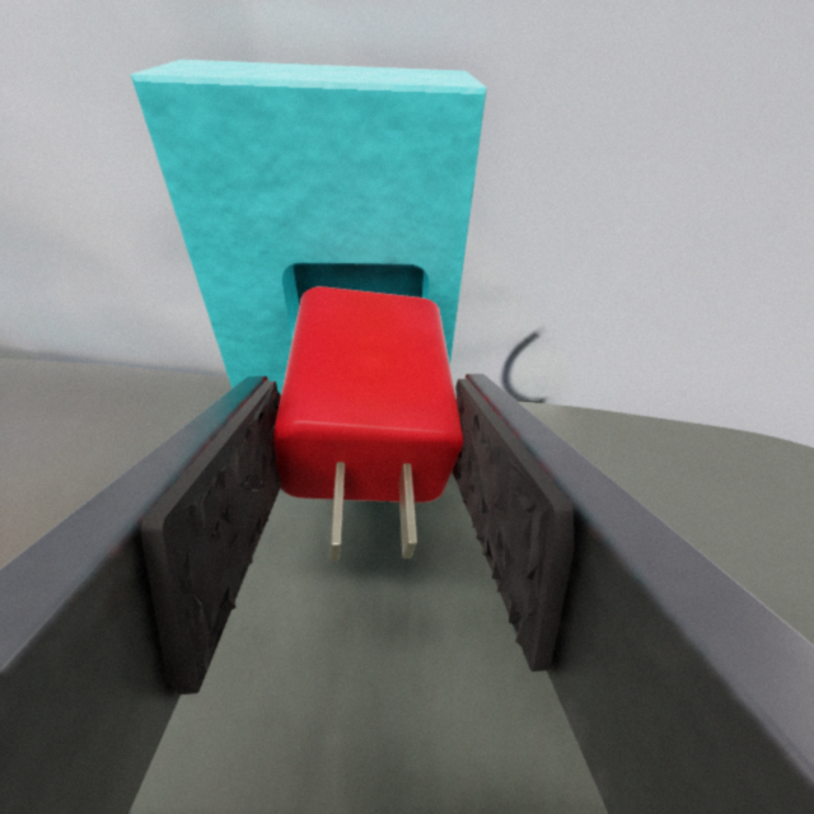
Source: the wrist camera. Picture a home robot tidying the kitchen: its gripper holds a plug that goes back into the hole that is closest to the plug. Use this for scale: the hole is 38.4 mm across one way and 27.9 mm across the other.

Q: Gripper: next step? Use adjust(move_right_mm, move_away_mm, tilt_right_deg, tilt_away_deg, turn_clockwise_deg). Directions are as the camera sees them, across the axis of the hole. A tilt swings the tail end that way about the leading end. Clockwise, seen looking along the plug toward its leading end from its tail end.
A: adjust(-3.3, -2.9, -1, -4, -7)

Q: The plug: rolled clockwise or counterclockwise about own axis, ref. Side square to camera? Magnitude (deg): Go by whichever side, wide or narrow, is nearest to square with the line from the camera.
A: Clockwise, 5 degrees

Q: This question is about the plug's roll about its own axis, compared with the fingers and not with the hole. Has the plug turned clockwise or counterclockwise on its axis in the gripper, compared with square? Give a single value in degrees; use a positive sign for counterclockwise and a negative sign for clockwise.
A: -7
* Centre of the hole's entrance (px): [357, 311]
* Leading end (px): [368, 329]
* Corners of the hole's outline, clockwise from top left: [278, 262], [430, 264], [424, 353], [294, 353]
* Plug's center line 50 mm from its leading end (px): [367, 486]
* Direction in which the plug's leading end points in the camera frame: [-0.05, -0.73, 0.68]
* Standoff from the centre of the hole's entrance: 4 mm
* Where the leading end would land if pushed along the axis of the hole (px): [369, 321]
